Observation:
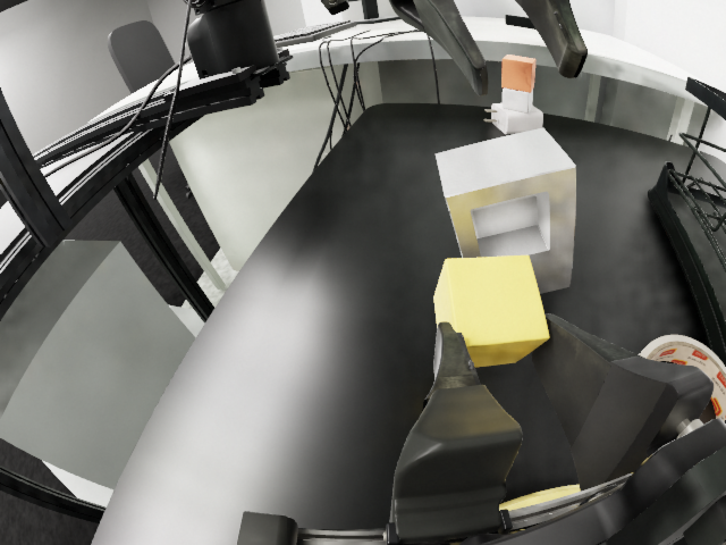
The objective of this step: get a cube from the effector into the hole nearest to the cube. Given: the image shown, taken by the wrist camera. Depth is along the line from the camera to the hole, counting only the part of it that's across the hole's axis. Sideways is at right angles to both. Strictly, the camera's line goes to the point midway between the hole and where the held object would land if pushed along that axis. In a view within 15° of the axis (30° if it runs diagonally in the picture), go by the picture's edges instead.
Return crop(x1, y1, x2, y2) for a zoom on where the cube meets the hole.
crop(330, 140, 600, 410)
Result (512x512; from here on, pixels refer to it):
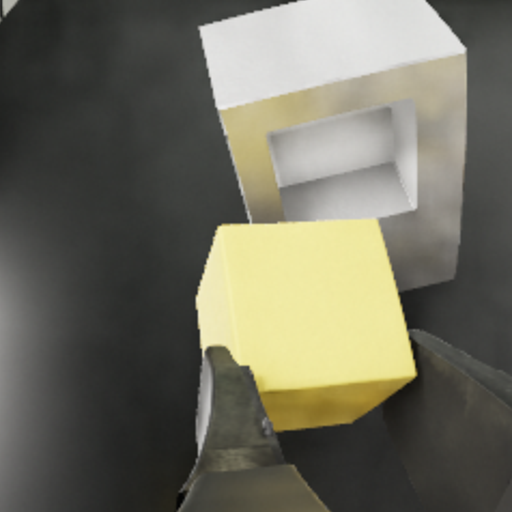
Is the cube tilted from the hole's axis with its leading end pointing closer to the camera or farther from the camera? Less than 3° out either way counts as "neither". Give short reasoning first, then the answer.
If it were straight, the cube would be seen about 49° from end-on
It's seen about 65° from end-on
Its tail end leans 65 - 49 = 16° farther from the camera, so its leading end points closer to the camera
=> Closer
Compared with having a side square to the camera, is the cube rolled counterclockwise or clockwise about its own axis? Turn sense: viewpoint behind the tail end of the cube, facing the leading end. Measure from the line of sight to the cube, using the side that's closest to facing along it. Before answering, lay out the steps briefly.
Across its leading end, its midline runs from (205, 264) to (352, 256)
Square to the camera, that would run from (205, 275) to (356, 243)
So it's rolled about 20° clockwise
=> Clockwise
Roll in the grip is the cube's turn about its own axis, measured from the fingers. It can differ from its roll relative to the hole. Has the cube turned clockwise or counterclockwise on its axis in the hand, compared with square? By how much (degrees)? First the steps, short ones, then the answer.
Across its leading end, its midline runs from (205, 264) to (352, 256)
Square in the fingers, that would run from (205, 263) to (351, 256)
So it's rolled about 1° counterclockwise
=> 1° counterclockwise
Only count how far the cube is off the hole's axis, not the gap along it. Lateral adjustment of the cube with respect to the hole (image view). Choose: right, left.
Right
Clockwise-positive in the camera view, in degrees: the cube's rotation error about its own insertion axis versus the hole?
20°
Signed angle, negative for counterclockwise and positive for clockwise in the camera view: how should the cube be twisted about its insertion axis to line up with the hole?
-20°
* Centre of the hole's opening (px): (348, 172)
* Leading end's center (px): (281, 260)
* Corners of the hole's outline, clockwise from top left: (264, 131), (414, 96), (417, 208), (288, 238)
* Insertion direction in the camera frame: [0.08, -0.73, 0.68]
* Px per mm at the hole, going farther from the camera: 2.9
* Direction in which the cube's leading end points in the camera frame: [-0.03, -0.88, 0.48]
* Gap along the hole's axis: 25.6 mm
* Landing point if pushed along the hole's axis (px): (264, 183)
